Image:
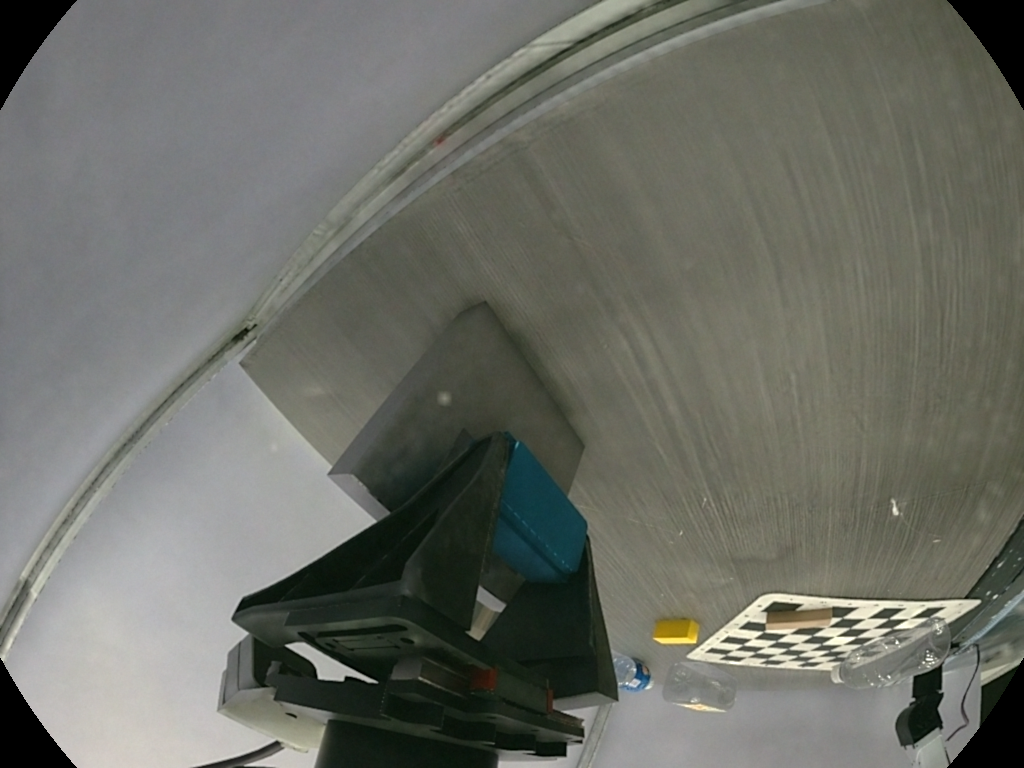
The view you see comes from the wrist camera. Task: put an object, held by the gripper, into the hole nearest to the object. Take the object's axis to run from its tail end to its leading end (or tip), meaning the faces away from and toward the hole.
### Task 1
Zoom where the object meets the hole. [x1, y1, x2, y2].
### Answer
[320, 340, 660, 680]
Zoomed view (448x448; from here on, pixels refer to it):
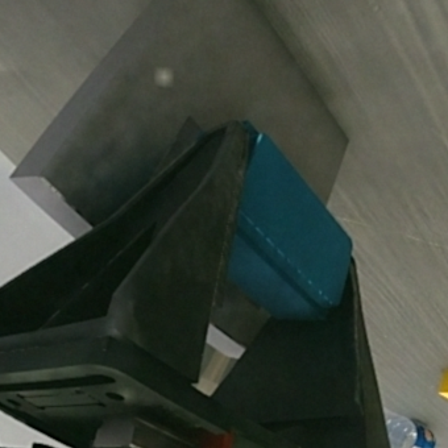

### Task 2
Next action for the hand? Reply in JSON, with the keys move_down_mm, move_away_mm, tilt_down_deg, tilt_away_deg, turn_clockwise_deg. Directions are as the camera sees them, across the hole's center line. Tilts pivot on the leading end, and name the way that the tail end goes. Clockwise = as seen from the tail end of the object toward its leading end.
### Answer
{"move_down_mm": -4.5, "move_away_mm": 3.3, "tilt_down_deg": 5, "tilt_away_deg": -2, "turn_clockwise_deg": 0}
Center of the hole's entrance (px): x=225, y=219
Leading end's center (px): x=240, y=233
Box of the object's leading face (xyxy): [157, 131, 302, 321]
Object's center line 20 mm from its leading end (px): x=292, y=227
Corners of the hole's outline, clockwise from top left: x=189, y=114, x=292, y=231, x=259, y=311, x=136, y=200
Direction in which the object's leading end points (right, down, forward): [-0.78, 0.28, 0.56]
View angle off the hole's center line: 47°
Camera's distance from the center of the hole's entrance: 18.1 cm
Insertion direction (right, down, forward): [-0.76, 0.20, 0.62]
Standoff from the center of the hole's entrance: 9.9 mm
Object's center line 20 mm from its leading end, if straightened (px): x=291, y=233
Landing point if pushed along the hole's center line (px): x=218, y=232
